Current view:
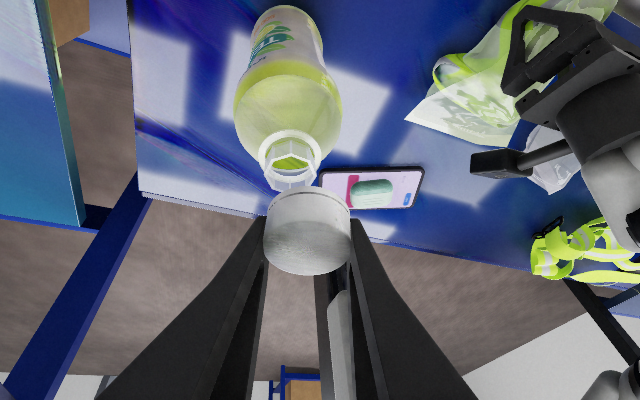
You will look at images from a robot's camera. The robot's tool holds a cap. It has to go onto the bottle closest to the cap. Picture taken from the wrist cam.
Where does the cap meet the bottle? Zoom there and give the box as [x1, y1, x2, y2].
[210, 80, 400, 270]
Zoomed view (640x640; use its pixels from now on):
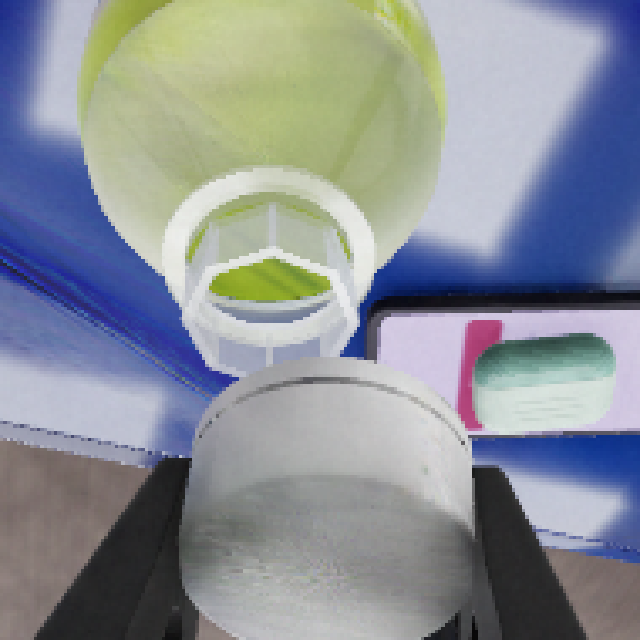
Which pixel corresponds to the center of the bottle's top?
(270, 321)
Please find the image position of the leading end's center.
(332, 462)
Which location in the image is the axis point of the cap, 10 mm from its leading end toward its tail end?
(329, 532)
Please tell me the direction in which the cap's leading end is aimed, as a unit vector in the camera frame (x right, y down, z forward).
[0.00, -0.68, 0.73]
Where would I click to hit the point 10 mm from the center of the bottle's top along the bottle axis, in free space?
(270, 367)
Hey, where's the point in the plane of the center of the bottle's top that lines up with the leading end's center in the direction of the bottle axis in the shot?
(320, 283)
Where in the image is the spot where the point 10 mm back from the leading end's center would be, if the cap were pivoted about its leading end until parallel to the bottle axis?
(337, 531)
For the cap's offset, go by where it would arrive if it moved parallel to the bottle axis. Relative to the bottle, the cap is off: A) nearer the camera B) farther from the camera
A
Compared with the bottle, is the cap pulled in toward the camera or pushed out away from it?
Pulled in
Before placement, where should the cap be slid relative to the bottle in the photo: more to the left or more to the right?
It should be slid more to the left.
